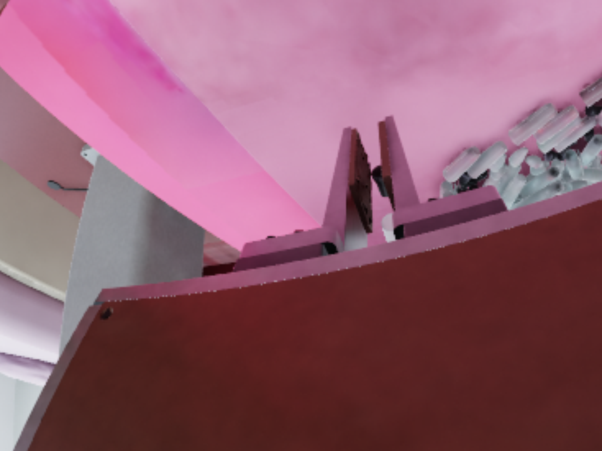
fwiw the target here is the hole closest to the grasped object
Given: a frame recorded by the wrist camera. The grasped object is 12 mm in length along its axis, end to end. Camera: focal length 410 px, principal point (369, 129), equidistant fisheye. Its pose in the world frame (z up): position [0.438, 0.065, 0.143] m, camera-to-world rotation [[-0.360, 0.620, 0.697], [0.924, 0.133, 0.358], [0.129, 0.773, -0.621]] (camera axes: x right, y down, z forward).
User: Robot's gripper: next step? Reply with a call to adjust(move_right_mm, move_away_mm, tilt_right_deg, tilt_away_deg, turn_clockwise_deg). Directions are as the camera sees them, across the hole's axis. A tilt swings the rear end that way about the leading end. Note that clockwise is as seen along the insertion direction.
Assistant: adjust(-2.2, -2.7, 4, -22, 0)

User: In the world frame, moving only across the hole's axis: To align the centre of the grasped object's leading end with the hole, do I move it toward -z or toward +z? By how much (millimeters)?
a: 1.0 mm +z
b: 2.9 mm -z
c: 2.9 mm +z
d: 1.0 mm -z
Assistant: c

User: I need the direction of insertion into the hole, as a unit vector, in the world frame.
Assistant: [0.86, 0.51, 0.03]

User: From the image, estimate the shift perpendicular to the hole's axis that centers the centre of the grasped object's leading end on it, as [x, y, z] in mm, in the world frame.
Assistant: [0.9, -1.7, 2.9]
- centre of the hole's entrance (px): (391, 222)
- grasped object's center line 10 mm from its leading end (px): (381, 173)
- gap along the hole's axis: 23.1 mm
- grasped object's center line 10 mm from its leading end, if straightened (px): (385, 179)
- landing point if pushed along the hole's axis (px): (394, 216)
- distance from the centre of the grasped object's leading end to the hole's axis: 3.5 mm
